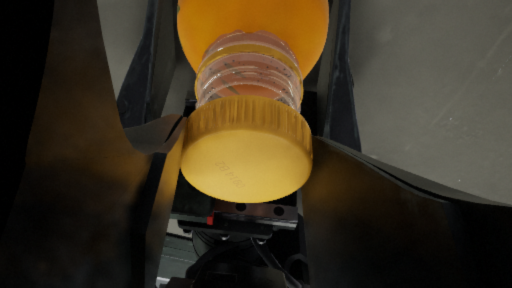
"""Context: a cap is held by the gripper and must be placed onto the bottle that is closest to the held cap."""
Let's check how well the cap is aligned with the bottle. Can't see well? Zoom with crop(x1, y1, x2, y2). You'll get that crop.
crop(160, 0, 380, 220)
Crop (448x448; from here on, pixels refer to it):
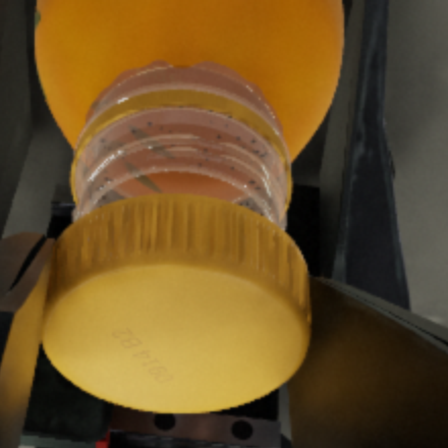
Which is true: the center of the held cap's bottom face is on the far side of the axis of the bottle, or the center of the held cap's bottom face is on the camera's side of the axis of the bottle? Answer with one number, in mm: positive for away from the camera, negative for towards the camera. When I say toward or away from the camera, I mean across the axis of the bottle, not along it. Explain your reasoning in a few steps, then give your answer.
Leading end at [177, 284], bottle at [178, 240]
Gap along the axis ≈ 14.1 mm
Pushed straight on, it lands at [180, 219]
Its miss has a component of 21.2 px towards the camera
Scale that way ≈ 4.08 px/mm
Offset = 21.2 / 4.08 = 5.2 mm
Final answer: -5.2
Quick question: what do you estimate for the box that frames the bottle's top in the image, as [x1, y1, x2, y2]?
[76, 165, 280, 301]
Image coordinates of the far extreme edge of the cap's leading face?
[173, 357]
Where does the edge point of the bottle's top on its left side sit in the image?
[76, 234]
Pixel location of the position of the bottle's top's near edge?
[182, 164]
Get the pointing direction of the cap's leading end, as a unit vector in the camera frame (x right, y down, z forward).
[0.02, -0.79, 0.62]
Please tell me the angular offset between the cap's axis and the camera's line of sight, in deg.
51°
